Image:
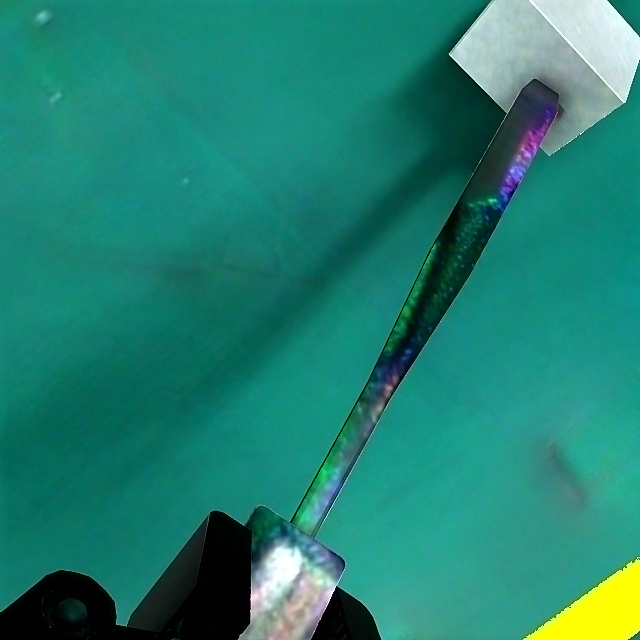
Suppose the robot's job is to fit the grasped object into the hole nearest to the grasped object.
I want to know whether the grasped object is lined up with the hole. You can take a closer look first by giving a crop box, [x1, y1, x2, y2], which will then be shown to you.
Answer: [460, 0, 620, 160]
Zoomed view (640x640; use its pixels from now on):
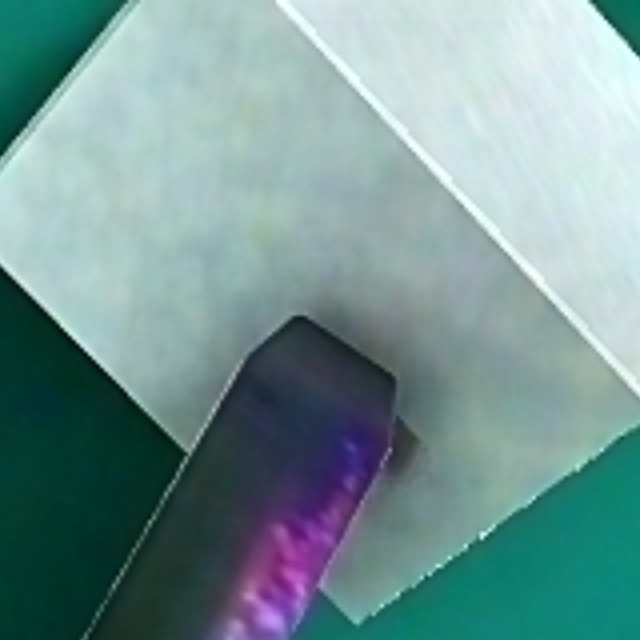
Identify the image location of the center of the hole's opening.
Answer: (349, 413)
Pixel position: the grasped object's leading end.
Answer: (342, 355)
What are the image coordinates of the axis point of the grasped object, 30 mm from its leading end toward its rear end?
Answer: (220, 577)
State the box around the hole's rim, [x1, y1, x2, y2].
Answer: [260, 322, 440, 500]
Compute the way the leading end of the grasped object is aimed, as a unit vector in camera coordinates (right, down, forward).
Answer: [0.51, -0.75, 0.42]
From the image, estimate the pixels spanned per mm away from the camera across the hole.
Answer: 13.7
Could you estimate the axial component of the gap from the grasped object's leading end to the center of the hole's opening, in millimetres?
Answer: 1.1 mm
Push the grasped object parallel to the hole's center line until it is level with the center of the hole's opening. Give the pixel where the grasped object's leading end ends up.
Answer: (345, 349)
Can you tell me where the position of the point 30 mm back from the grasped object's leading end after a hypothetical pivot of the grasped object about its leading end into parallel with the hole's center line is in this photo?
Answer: (235, 553)
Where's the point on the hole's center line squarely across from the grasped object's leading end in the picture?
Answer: (346, 420)
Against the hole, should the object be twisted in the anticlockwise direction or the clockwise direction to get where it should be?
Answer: clockwise
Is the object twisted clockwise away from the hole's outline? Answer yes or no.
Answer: No
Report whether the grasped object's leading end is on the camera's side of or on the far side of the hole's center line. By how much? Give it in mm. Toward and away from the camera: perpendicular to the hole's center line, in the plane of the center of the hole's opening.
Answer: Camera's side, 4.3 mm
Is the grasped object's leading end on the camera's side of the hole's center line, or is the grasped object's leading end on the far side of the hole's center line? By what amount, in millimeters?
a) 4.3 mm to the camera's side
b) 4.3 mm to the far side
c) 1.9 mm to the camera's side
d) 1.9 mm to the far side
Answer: a
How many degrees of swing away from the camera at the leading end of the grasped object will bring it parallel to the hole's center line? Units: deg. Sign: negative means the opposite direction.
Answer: 3.7
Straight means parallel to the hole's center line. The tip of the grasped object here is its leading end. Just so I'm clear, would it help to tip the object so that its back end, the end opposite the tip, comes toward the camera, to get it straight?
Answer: Yes
